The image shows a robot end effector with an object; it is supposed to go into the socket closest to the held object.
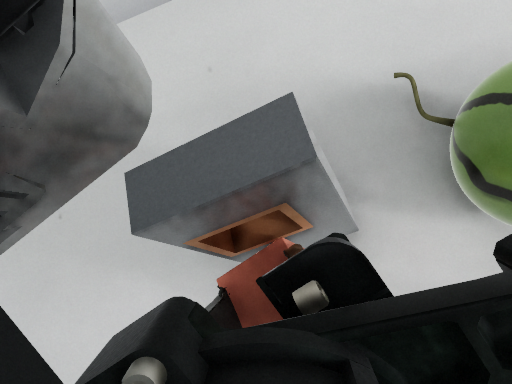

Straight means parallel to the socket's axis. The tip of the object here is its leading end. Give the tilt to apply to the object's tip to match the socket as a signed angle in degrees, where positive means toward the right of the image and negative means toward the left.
+12°

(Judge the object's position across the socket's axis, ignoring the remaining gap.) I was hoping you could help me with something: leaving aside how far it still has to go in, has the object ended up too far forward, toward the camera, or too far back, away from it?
back

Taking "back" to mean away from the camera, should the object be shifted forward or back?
forward

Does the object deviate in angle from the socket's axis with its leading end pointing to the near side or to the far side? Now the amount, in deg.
Far side, 5°

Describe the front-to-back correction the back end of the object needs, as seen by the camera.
Leaning away from the camera

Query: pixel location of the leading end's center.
(263, 262)

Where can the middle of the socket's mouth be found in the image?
(254, 234)

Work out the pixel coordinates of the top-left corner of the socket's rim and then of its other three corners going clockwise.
(196, 241), (279, 209), (303, 228), (235, 253)

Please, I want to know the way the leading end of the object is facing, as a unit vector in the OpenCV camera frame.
[-0.44, -0.78, 0.45]

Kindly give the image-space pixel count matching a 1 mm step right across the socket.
2.3

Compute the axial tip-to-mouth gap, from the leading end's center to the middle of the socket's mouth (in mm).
9.9 mm

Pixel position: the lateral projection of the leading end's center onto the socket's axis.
(260, 256)

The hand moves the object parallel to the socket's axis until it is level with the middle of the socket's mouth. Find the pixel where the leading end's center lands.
(257, 242)
